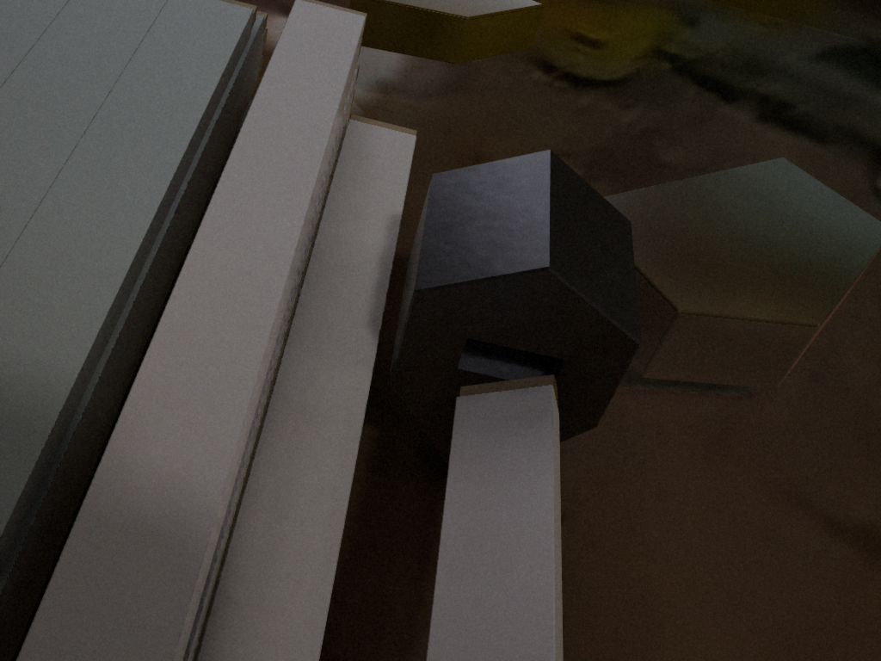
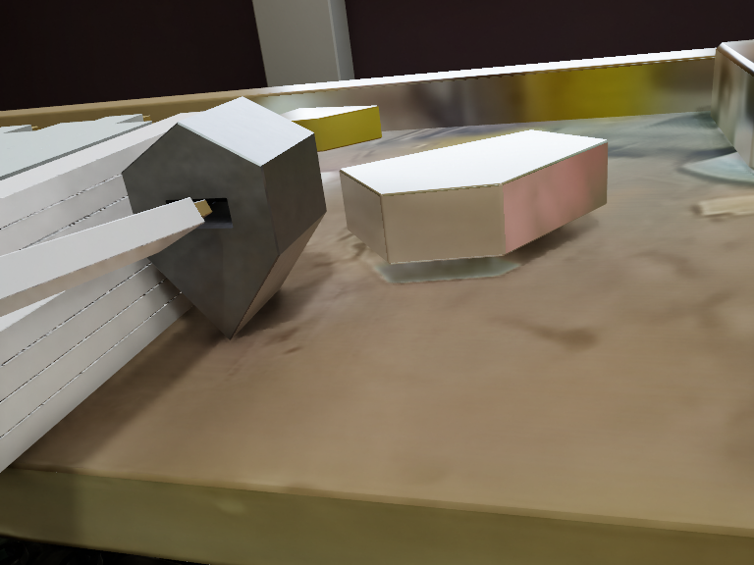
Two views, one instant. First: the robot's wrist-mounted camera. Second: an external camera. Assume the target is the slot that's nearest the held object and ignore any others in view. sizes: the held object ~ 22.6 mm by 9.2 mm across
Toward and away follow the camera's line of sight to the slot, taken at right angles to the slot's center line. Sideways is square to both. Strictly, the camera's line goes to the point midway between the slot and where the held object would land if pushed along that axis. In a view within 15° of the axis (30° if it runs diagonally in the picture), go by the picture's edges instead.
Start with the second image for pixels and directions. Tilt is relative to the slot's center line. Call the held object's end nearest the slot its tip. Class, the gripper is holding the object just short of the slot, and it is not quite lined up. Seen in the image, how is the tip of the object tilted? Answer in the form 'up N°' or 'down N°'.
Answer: down 8°

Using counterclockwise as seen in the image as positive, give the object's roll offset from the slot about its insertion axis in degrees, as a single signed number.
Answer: 27

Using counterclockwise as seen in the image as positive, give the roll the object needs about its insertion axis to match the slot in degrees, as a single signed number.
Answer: -27

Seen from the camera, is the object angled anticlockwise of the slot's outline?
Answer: Yes
